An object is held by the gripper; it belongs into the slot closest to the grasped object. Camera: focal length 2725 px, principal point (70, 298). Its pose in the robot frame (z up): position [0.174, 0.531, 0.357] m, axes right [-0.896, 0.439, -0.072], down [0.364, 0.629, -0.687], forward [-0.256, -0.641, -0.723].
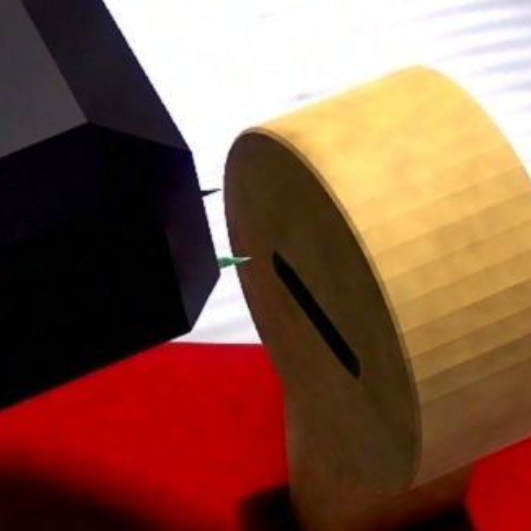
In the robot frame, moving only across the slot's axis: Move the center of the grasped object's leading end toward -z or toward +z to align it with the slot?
-z
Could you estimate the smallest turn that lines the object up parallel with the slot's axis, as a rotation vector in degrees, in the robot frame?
[0, 8, 6]
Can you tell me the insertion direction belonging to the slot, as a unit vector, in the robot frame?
[-1.00, 0.00, 0.00]
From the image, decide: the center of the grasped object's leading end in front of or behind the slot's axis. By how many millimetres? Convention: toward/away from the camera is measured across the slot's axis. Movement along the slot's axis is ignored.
behind, 9.5 mm
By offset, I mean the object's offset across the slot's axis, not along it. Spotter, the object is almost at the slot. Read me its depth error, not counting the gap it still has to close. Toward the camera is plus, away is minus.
-9.5 mm
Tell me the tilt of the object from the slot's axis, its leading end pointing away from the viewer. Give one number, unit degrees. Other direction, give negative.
2
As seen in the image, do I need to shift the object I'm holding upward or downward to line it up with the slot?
downward
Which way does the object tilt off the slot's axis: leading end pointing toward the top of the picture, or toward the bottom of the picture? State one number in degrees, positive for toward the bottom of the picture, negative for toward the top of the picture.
10
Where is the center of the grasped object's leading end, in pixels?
(240, 222)
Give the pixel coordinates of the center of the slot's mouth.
(315, 314)
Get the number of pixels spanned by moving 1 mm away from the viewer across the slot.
2.3
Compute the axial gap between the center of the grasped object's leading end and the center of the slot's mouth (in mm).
1.9 mm
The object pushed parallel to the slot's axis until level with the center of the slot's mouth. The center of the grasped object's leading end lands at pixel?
(252, 217)
